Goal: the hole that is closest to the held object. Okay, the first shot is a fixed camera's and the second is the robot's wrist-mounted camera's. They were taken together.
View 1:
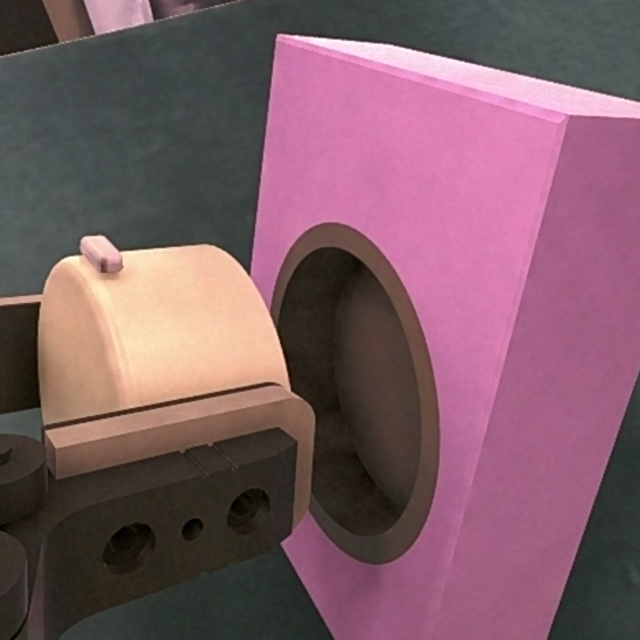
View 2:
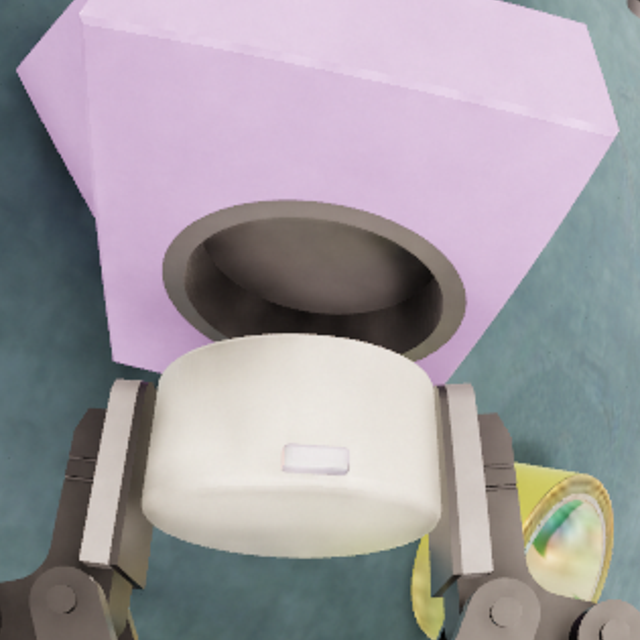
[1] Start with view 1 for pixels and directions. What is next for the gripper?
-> Tilt the held object's rear end 4 degrees up in the image and 6 degrees farther from the camera, pivoting on its leading end. Shift the held object 3 mm down in the image and 2 mm farther from the camera. Then push it straight in.
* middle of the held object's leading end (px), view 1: [217, 387]
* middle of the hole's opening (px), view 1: [335, 387]
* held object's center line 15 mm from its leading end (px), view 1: [141, 403]
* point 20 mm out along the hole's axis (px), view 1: [246, 401]
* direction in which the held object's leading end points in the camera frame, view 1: [0.84, -0.08, 0.54]
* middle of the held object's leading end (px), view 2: [295, 400]
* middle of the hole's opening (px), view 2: [311, 303]
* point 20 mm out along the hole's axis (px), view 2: [298, 381]
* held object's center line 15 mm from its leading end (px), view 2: [293, 471]
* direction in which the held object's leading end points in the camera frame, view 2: [0.06, -0.72, 0.69]
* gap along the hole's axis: 26 mm
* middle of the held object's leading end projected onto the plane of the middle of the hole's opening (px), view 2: [313, 293]
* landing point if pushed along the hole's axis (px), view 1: [337, 369]
